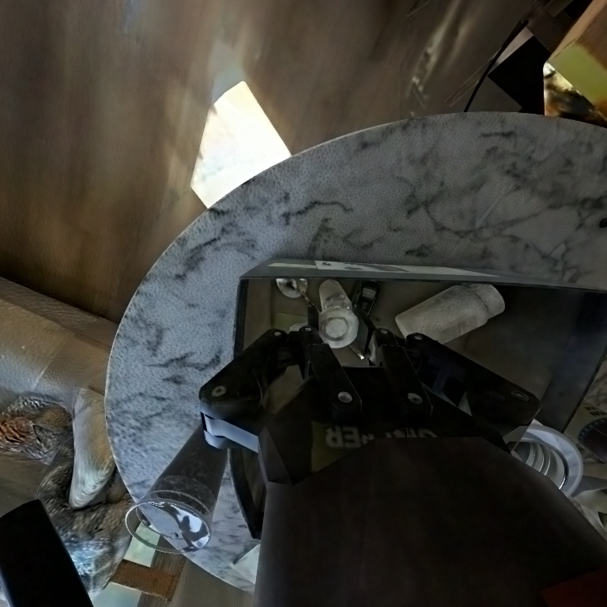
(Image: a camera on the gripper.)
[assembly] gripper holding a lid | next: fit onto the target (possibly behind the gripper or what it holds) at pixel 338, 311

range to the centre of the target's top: 18.5 cm
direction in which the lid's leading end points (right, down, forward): [-0.01, -0.38, 0.93]
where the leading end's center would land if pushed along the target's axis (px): [332, 314]
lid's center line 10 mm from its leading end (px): [336, 327]
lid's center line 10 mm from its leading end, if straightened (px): [335, 326]
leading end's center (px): [334, 321]
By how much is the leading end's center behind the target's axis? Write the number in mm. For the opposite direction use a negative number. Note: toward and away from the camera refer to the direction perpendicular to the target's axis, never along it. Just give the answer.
0.6
